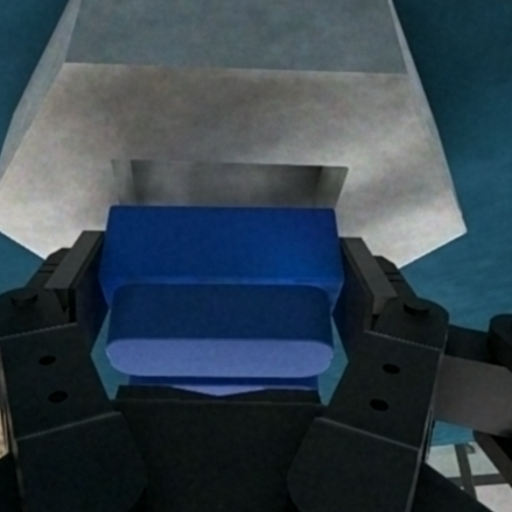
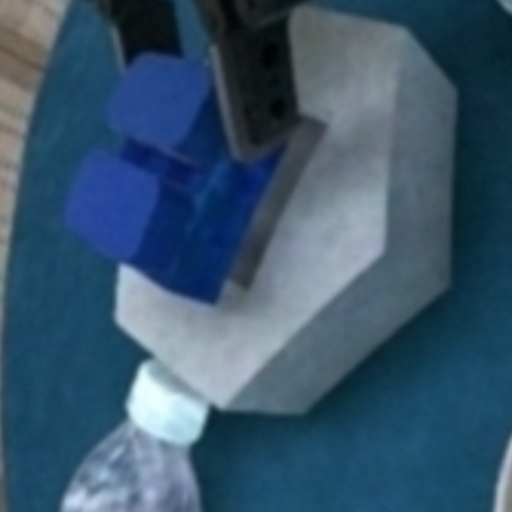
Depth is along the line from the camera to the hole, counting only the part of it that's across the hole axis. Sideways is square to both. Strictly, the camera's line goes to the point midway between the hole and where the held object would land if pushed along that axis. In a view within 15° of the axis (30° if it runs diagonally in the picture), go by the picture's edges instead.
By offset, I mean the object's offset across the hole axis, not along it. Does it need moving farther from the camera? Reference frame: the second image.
No.
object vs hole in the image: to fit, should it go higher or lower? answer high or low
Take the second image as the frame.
high
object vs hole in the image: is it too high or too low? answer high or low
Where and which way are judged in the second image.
low
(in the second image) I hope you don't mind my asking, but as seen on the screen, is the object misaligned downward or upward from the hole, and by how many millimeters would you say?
Downward, 6.3 mm
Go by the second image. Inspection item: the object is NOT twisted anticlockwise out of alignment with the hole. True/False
False
